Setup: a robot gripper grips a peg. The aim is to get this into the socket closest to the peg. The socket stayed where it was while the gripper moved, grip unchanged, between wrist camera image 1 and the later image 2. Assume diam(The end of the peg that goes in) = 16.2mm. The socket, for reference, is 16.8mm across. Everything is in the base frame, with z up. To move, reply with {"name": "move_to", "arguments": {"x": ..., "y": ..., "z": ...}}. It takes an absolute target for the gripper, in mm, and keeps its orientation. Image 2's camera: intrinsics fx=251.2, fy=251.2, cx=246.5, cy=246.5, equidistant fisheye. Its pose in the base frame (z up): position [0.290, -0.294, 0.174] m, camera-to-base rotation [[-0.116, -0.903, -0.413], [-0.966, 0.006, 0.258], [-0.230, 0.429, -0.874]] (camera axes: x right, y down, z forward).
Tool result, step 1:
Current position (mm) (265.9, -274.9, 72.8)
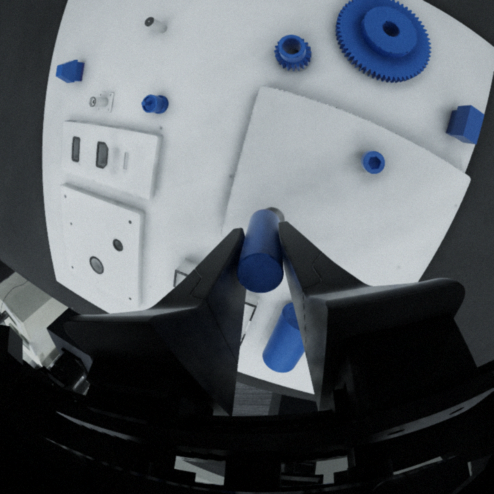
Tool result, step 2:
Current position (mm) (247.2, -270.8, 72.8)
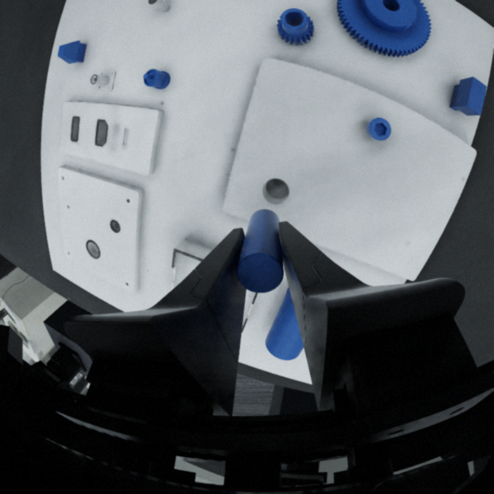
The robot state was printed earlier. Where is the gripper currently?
(247.2, -270.8, 72.8)
